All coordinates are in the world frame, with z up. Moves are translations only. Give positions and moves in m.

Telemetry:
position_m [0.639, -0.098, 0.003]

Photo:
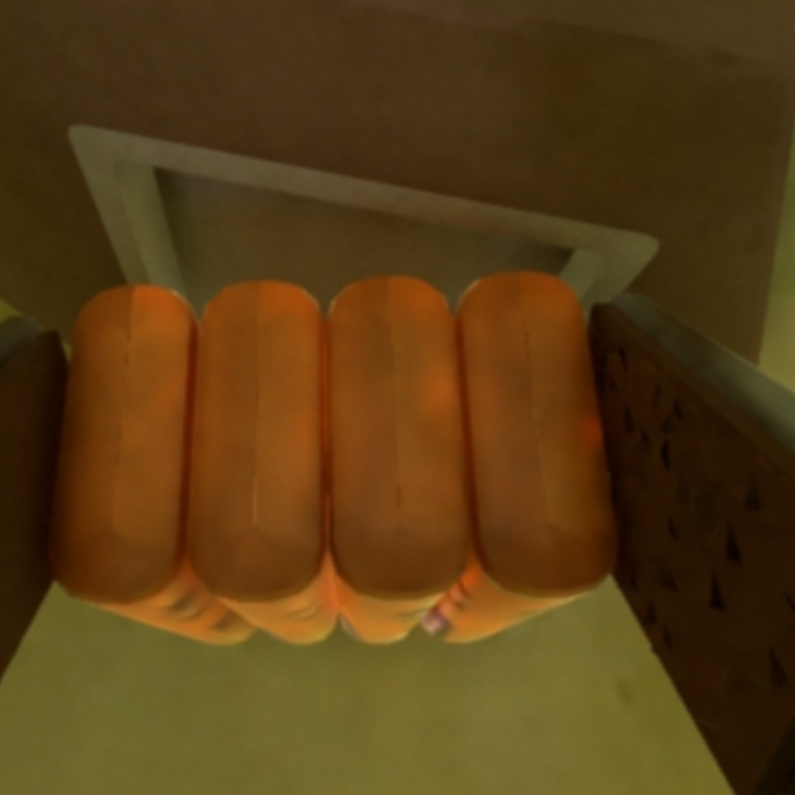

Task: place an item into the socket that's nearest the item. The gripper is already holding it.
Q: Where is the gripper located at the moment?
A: [0.639, -0.098, 0.003]

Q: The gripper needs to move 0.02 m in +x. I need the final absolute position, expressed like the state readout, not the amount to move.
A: [0.659, -0.098, 0.003]
